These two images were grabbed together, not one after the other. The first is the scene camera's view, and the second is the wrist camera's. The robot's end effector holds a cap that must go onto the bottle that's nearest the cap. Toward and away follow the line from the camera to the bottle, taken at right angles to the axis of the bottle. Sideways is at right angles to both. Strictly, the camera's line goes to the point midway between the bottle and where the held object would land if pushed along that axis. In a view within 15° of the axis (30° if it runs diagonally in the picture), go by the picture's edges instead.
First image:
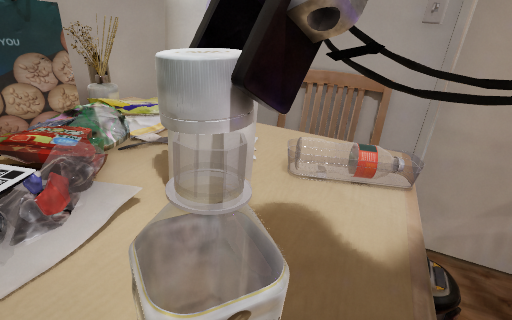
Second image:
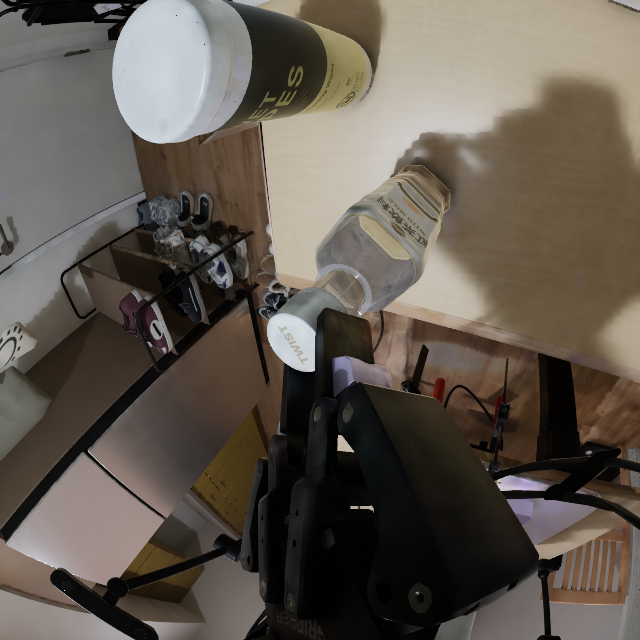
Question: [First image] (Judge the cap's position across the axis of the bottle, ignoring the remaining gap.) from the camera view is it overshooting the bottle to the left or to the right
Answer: to the left
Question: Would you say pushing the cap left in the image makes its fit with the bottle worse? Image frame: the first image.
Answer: Yes
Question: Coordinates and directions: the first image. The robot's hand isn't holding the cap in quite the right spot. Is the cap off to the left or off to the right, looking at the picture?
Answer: It's off to the left.
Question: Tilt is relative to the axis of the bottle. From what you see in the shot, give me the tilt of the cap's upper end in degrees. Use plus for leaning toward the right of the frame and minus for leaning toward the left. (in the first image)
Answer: -4.9°
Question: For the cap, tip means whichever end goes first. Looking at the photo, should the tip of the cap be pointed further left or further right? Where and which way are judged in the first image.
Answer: It should be pointed further left.
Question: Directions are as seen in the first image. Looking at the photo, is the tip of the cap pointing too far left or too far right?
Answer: It's pointing too far right.
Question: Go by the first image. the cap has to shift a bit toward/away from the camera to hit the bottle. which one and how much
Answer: toward, 1 mm
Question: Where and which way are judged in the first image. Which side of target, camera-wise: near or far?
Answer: Far.
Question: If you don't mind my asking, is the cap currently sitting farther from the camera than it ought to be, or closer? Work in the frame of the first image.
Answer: farther
